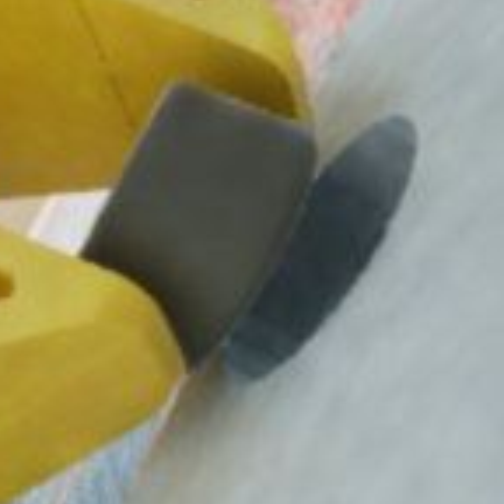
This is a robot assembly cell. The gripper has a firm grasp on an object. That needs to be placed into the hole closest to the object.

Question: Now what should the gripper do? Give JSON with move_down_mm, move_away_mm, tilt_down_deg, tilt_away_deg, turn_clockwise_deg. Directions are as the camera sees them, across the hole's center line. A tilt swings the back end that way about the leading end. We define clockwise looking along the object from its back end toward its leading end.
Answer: {"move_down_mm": -3.4, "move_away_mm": -4.8, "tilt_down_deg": -3, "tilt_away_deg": -3, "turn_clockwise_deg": 0}
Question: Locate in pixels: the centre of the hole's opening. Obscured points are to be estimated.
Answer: (310,250)
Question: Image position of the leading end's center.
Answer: (247,258)
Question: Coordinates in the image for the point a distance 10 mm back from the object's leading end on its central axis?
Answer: (151,208)
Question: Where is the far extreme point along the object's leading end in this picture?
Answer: (229,245)
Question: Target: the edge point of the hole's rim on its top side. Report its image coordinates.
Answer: (398,114)
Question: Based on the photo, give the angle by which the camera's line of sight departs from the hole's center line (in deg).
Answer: 73°
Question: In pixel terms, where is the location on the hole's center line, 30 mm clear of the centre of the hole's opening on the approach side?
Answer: (7,75)
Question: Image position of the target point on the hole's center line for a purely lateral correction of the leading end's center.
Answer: (280,233)
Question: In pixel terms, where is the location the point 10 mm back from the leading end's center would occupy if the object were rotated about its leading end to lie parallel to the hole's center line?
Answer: (154,204)
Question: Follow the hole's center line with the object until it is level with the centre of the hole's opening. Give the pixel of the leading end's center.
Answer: (275,275)
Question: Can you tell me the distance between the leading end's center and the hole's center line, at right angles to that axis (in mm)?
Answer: 5.8 mm
